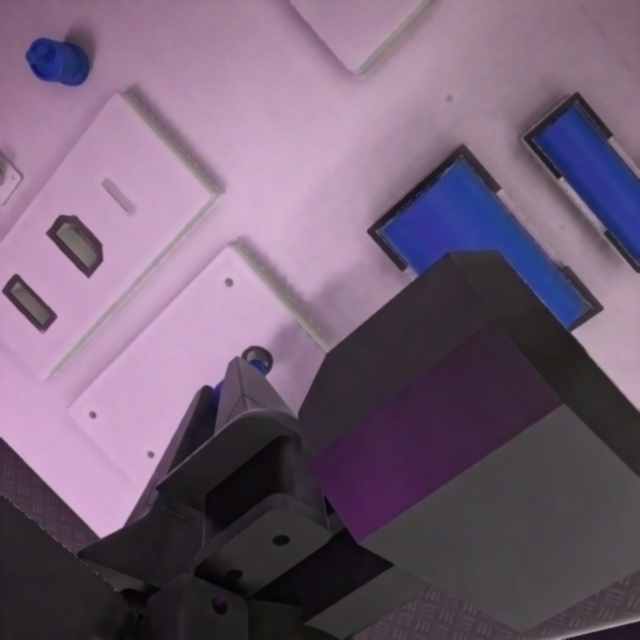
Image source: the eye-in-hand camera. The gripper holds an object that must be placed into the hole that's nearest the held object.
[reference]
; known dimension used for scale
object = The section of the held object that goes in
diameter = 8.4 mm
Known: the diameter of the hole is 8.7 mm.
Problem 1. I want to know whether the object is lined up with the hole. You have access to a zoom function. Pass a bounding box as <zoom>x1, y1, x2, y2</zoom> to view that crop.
<zoom>220, 310, 320, 410</zoom>
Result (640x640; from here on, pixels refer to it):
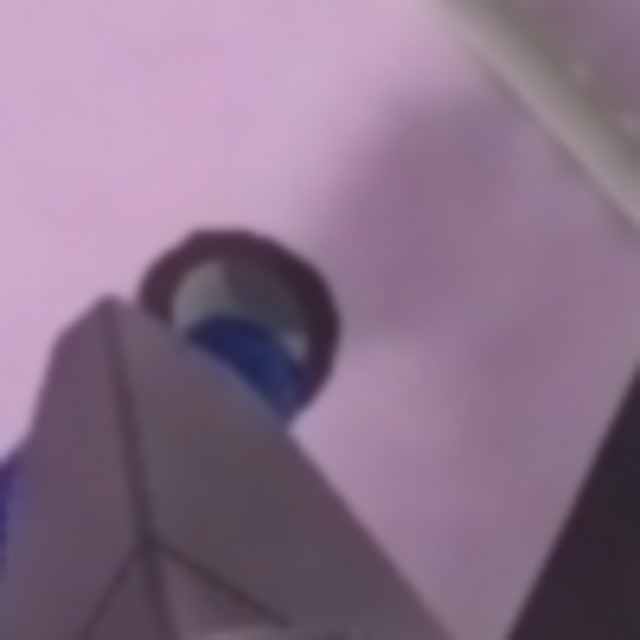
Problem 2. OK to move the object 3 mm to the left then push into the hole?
Yes. It's already straight, so go ahead.
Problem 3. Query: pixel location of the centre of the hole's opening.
(236, 328)
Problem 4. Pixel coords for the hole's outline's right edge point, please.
(307, 334)
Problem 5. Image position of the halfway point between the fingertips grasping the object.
(57, 467)
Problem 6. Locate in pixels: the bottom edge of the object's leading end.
(237, 447)
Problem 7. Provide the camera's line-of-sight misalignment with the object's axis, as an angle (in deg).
28.0°
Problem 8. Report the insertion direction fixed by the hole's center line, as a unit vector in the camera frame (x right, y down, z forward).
[0.22, -0.30, 0.93]
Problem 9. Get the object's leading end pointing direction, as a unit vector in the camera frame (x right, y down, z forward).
[0.21, -0.27, 0.94]
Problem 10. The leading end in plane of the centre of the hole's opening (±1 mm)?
No
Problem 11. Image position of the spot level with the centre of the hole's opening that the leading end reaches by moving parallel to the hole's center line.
(282, 326)
